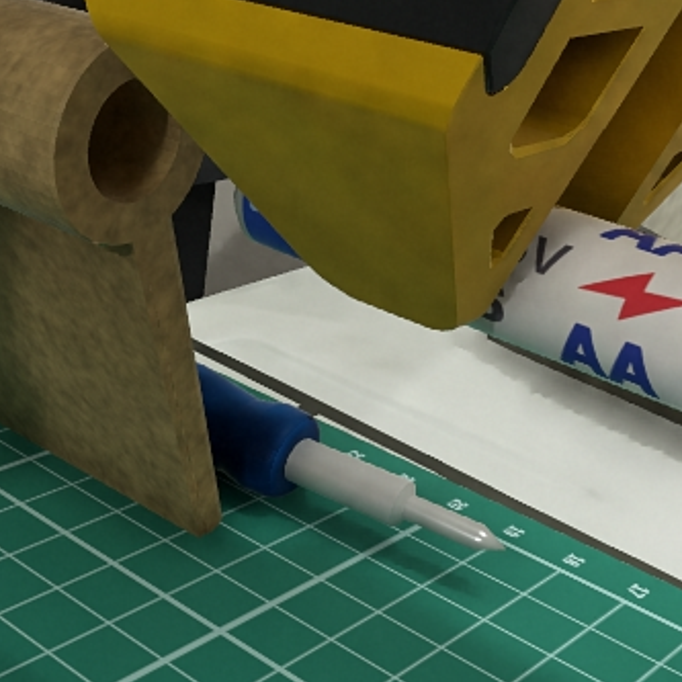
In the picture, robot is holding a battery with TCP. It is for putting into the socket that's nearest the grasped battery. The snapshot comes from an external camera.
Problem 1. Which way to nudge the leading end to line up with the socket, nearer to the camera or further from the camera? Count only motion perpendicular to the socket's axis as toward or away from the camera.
further
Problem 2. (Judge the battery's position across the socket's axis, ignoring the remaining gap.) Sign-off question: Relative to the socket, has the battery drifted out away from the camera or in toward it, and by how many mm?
In toward the camera, 4.1 mm
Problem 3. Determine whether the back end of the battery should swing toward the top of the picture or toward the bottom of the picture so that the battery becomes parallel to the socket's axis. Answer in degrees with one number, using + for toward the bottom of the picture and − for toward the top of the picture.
-1
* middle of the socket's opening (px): (135, 140)
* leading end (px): (270, 181)
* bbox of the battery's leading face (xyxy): [228, 120, 310, 240]
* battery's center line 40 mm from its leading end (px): (630, 309)
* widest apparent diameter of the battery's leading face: 124 px
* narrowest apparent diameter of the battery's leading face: 74 px
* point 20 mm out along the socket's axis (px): (266, 184)
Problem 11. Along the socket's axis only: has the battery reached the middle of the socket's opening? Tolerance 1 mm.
no
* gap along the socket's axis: 23.3 mm
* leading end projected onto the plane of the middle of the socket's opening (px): (114, 129)
